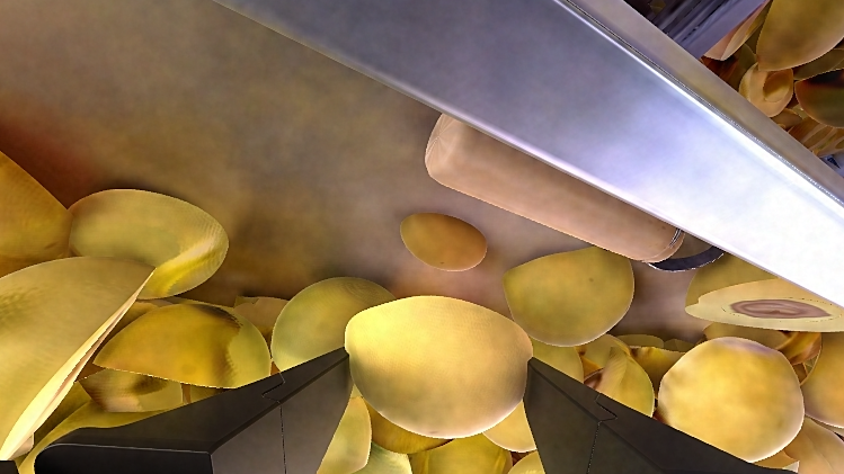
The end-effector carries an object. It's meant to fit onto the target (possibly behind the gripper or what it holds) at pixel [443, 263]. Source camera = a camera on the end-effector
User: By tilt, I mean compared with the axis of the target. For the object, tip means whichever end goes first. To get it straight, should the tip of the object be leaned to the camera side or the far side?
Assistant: Lean it 8° to the camera side.
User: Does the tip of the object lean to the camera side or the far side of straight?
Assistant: It leans to the far side, by 8°.
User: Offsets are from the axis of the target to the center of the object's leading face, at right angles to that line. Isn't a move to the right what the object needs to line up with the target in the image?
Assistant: Yes
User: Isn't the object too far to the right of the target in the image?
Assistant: No
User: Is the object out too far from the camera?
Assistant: Yes
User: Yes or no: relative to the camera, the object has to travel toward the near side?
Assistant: Yes
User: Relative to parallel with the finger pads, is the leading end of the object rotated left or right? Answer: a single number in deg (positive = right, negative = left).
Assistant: -2
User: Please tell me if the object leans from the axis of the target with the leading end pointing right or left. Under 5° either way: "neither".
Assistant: neither
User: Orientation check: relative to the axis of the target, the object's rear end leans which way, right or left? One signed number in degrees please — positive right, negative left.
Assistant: -1
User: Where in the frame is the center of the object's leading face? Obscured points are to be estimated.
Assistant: (441, 347)
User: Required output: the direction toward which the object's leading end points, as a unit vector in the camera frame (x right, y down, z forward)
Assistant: [0.01, -0.72, 0.69]
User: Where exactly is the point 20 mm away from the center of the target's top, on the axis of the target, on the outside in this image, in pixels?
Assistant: (443, 308)
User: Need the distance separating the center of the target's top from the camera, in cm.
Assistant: 15.6 cm
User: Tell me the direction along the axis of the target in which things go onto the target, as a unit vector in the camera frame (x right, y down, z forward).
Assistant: [0.00, -0.82, 0.58]
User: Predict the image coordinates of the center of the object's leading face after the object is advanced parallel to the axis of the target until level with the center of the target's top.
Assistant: (441, 267)
